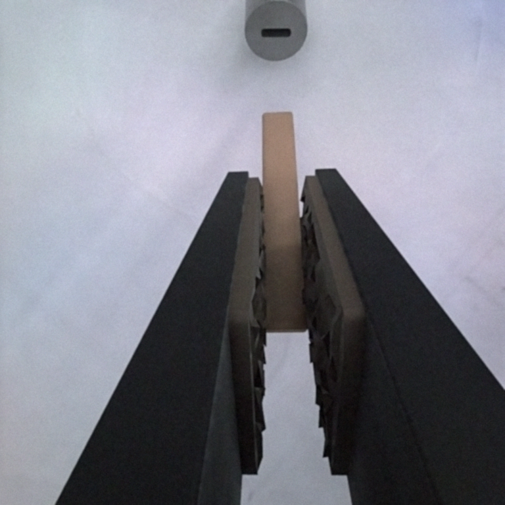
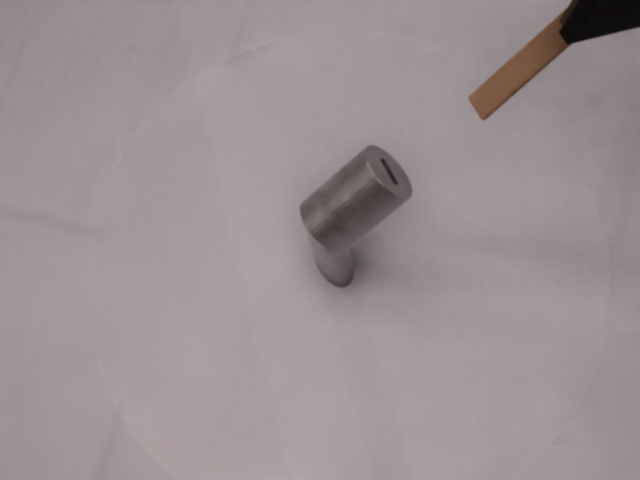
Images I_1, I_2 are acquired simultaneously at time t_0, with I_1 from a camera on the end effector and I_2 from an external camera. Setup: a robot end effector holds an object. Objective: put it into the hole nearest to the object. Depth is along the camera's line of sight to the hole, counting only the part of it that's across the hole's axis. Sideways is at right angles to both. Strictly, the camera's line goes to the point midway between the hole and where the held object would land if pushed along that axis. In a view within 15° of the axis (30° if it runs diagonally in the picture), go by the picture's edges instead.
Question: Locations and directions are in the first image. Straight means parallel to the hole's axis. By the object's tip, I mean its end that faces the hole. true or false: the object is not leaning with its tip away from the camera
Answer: false
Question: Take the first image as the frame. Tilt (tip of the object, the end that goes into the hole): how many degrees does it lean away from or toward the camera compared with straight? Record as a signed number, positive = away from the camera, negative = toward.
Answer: 3°
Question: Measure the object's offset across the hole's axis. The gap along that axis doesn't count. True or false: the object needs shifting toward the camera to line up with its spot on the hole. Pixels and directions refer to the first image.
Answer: True
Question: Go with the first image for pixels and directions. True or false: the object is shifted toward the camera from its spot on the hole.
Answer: False
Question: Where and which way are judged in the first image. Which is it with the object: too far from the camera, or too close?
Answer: Too far from the camera, 5 mm.
